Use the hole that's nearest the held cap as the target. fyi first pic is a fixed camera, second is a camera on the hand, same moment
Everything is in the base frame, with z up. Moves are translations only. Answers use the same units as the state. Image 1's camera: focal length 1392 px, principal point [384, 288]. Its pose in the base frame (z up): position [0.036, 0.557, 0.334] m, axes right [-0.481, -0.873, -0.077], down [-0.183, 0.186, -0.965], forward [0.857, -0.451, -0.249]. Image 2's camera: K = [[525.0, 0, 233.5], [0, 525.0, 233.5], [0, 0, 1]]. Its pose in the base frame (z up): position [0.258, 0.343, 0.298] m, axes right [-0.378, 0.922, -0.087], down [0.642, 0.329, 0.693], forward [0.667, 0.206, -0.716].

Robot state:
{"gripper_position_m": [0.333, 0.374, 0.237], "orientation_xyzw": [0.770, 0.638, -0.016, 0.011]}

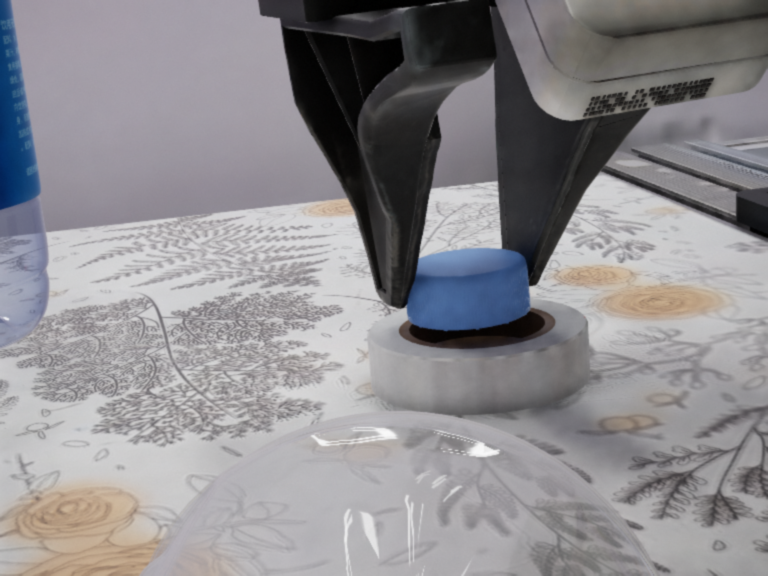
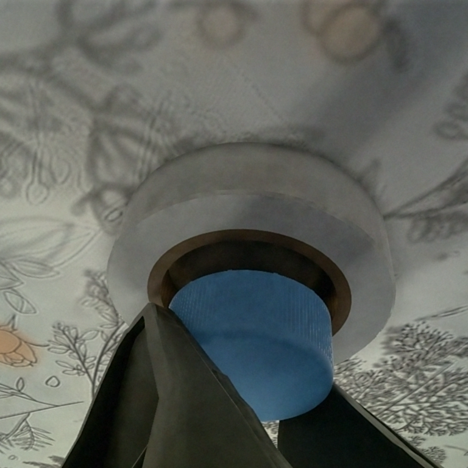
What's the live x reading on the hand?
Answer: 0.333
